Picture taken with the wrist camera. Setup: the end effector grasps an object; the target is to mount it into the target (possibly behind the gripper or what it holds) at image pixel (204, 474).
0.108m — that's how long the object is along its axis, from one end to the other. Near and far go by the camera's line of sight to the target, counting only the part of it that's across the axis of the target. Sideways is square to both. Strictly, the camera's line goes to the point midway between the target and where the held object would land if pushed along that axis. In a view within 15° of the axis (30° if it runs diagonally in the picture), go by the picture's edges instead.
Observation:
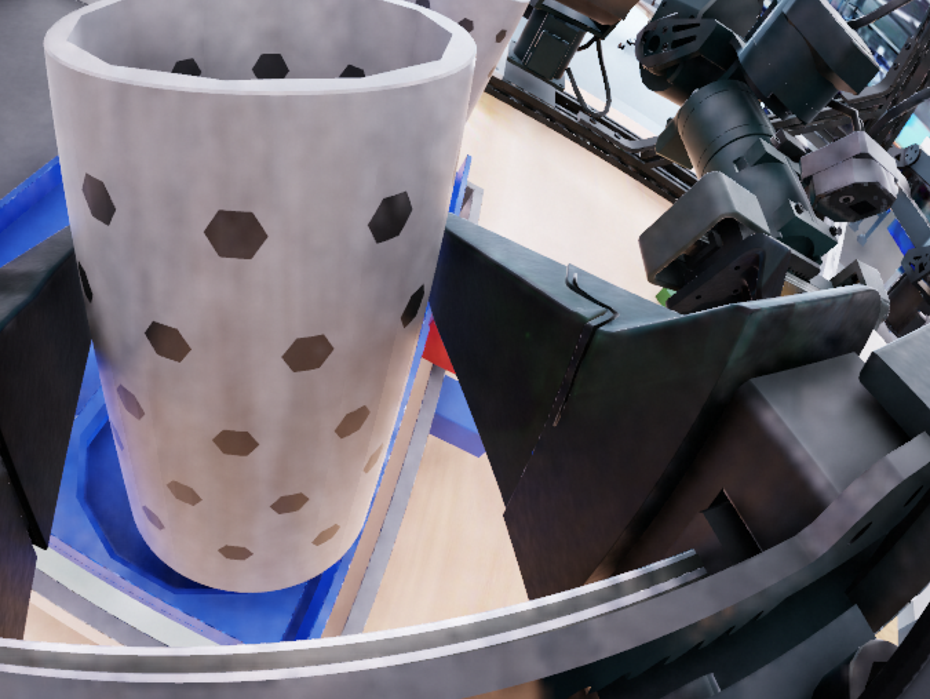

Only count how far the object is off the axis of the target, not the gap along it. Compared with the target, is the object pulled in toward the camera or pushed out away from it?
Pulled in

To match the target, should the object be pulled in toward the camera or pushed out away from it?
Pushed out

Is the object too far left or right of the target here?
right

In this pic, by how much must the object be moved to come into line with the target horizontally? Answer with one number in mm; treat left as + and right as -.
+11 mm

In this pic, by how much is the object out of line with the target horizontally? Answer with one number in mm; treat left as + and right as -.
-11 mm

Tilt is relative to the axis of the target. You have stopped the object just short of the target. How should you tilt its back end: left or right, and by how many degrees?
Right, 17°

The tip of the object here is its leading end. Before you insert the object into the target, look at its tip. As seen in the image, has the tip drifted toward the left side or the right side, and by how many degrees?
The right side, 17 degrees

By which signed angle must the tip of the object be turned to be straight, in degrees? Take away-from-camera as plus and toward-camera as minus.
+3°

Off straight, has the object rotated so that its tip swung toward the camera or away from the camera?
Toward the camera
